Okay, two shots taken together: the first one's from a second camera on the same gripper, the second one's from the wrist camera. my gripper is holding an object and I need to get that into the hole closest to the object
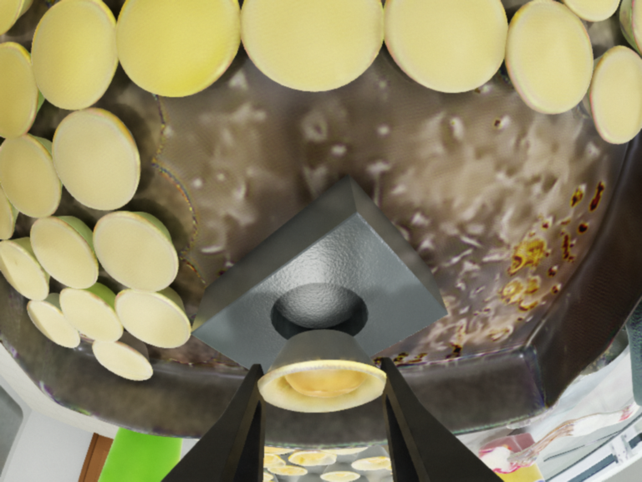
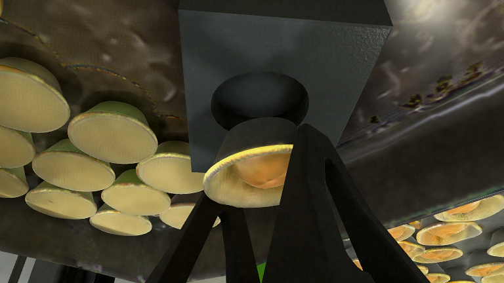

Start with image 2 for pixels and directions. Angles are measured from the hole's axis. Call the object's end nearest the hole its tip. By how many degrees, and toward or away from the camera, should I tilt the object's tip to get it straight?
6 degrees, away from the camera.
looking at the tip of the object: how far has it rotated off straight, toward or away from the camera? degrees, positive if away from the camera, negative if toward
-6°
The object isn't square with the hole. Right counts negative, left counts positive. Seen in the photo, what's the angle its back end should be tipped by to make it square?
7°
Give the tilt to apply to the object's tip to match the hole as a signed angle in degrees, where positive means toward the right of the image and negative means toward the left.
+7°
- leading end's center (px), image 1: (321, 346)
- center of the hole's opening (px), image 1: (319, 318)
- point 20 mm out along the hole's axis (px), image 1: (319, 352)
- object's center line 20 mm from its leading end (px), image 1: (322, 388)
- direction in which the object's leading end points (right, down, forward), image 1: [-0.03, -0.69, 0.72]
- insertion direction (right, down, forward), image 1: [-0.02, -0.57, 0.82]
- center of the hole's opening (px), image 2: (260, 108)
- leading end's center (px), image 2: (261, 136)
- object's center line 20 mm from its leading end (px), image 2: (268, 178)
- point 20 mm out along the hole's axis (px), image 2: (261, 143)
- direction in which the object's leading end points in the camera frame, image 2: [-0.12, -0.86, 0.50]
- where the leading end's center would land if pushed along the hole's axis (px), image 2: (260, 107)
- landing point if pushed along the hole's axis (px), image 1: (320, 318)
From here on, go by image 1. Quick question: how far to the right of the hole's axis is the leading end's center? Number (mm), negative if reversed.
0.6
